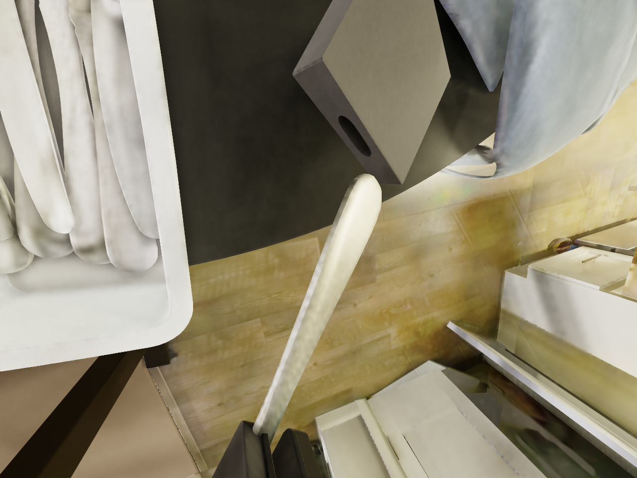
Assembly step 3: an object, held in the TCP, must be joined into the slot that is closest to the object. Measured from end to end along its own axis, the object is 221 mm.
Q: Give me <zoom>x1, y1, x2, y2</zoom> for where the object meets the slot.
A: <zoom>190, 30, 470, 310</zoom>
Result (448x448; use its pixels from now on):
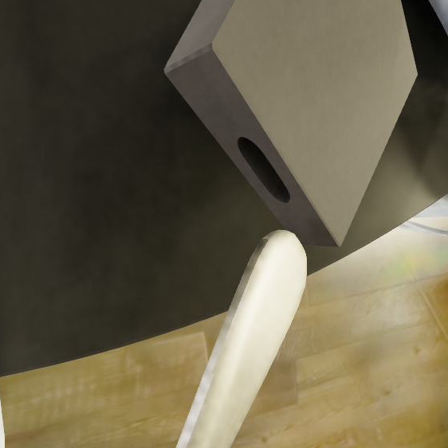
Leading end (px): (295, 239)
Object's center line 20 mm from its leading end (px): (263, 312)
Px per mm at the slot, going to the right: 4.2
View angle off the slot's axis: 57°
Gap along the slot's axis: 10.7 mm
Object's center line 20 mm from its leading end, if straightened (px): (260, 314)
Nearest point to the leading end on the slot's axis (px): (246, 211)
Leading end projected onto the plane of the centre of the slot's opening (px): (313, 200)
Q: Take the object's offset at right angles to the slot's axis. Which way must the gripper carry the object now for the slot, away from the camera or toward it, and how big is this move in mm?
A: Toward the camera, 2.1 mm.
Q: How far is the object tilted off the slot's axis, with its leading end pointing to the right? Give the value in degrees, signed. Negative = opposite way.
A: 0
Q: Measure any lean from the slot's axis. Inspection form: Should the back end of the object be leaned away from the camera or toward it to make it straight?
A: The back end should be leaned 6° away from the camera.
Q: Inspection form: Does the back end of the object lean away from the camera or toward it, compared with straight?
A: The back end leans 6° toward the camera.
